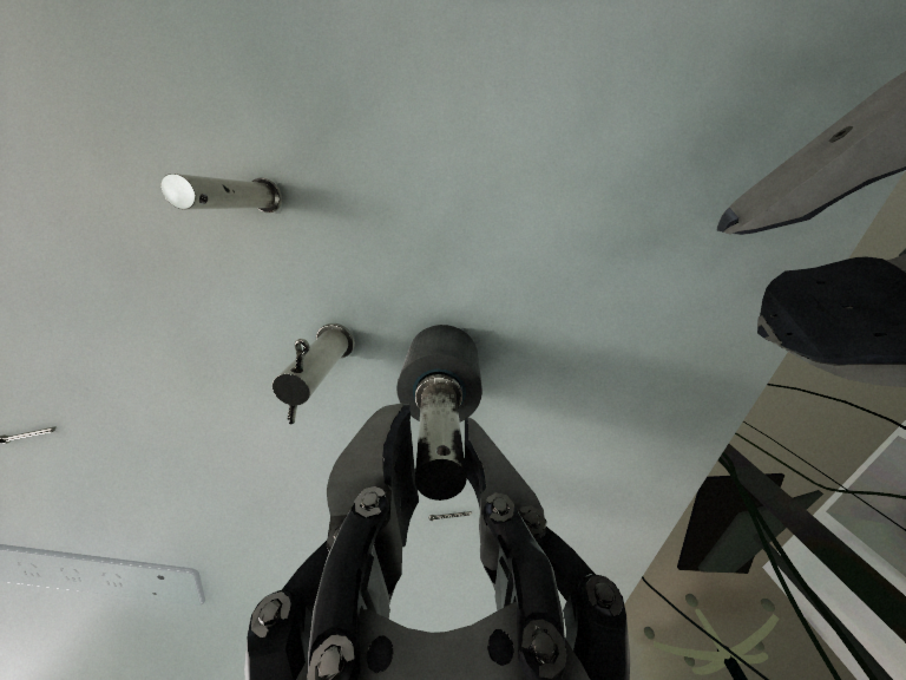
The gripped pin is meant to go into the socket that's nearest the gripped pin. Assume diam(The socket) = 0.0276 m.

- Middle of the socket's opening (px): x=439, y=392
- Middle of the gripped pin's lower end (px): x=438, y=395
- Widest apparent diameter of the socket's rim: 47 px
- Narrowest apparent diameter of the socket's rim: 40 px
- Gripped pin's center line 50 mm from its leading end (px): x=440, y=454
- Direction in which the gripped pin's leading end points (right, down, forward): [-0.05, -0.33, 0.94]
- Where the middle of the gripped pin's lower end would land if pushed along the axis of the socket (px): x=439, y=389
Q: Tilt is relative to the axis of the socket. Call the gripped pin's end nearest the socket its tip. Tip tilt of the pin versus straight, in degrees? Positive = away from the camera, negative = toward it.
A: +5°
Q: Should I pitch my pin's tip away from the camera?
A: No.
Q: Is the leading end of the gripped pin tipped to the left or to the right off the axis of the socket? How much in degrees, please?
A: Left, 4°
